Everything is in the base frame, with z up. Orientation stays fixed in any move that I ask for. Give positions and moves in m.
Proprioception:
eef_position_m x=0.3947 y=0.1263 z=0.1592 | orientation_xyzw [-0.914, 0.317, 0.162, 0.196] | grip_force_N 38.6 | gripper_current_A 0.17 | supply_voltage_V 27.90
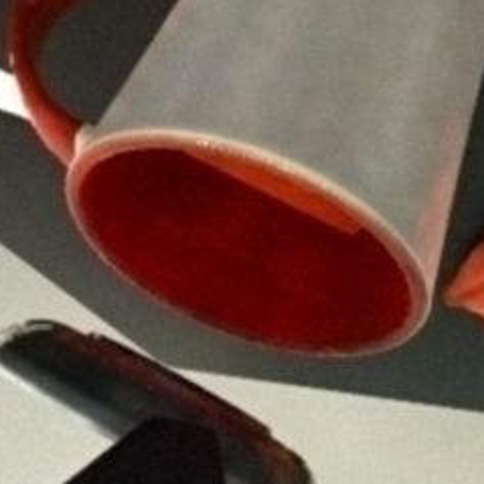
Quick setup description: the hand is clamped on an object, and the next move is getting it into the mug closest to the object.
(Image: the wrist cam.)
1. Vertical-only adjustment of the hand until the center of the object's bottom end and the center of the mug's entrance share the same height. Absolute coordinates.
x=0.3947 y=0.1263 z=0.1276
